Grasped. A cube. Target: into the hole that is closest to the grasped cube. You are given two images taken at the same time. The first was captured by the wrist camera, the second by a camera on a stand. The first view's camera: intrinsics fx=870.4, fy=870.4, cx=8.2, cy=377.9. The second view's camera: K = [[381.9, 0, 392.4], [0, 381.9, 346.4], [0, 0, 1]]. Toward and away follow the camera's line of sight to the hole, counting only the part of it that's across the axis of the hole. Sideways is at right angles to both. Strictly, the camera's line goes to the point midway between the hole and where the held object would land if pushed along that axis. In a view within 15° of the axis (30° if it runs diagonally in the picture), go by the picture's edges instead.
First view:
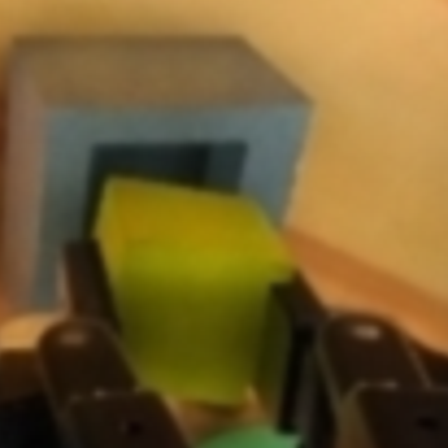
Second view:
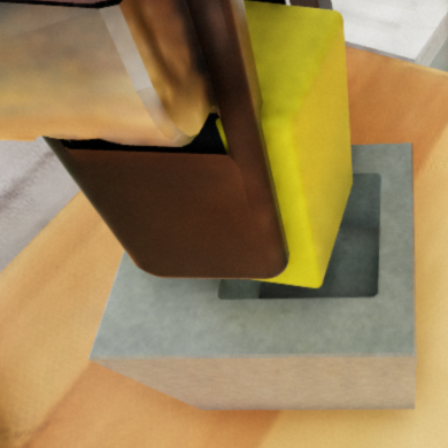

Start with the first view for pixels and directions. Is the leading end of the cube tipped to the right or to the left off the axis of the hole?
right

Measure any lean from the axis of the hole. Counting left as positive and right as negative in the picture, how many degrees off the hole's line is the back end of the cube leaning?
4°

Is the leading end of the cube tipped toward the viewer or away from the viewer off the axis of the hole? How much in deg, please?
away, 8 degrees

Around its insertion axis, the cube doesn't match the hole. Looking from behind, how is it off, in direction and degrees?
Clockwise by 8°

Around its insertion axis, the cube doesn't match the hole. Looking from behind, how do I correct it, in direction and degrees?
Counter-clockwise by 8°

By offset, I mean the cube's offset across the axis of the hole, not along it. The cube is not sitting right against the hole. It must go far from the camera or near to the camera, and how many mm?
Near to the camera, by 5.8 mm.

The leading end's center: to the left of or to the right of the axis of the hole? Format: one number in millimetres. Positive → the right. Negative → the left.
-3.2

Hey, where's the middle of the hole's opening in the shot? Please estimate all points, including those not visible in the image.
[159, 216]

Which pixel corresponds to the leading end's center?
[162, 255]

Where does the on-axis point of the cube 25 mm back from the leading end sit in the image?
[184, 316]

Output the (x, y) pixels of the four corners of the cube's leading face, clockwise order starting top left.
[107, 173], [256, 197], [211, 328], [74, 308]

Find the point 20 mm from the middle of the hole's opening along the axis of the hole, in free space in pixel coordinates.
[190, 268]

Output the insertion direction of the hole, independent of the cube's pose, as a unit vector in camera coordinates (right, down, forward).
[-0.14, -0.61, 0.78]

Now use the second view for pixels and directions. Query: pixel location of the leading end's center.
[264, 222]

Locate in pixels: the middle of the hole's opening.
[304, 231]

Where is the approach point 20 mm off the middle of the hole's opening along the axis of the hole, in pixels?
[270, 146]

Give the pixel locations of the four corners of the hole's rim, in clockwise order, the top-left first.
[241, 176], [381, 172], [378, 297], [216, 299]

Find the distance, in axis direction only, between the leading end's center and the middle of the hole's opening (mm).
3.7 mm

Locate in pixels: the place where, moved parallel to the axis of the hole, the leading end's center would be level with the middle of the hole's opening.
[271, 234]

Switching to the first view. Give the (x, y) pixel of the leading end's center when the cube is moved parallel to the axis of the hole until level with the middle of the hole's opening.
[157, 246]

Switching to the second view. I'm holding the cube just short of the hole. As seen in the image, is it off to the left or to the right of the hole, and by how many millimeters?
To the left, 6.2 mm

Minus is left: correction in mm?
6.2 mm
